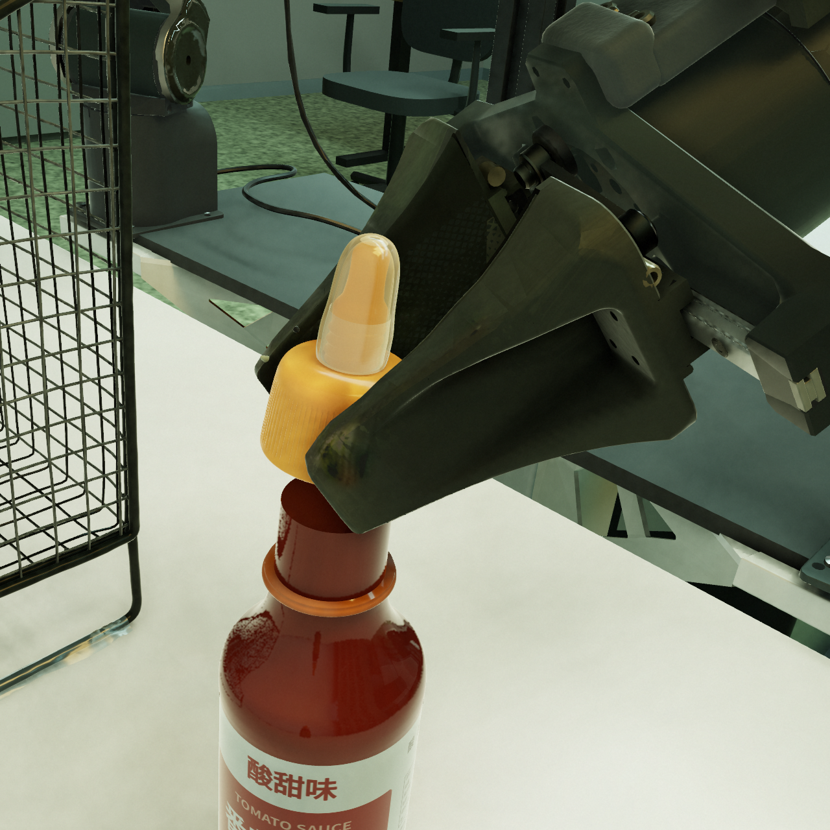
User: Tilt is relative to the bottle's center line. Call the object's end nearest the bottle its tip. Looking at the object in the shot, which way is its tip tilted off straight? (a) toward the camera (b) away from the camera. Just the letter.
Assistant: a
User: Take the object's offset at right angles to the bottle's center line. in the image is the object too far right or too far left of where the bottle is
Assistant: too far left
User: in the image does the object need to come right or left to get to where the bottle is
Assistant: right
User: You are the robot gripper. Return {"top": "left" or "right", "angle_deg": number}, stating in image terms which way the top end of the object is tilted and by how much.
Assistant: {"top": "right", "angle_deg": 6.4}
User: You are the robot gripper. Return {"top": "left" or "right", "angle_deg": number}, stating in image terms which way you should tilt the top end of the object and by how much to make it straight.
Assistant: {"top": "left", "angle_deg": 6.4}
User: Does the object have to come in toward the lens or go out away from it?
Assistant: in
